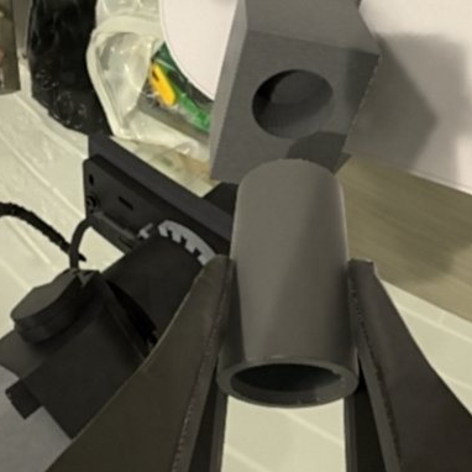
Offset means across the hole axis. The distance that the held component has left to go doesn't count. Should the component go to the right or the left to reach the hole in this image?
The right
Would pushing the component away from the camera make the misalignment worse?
No
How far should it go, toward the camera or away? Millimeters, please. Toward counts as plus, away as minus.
-5.7 mm
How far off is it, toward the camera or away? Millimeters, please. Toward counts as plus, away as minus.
+5.7 mm
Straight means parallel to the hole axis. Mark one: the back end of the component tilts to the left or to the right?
left
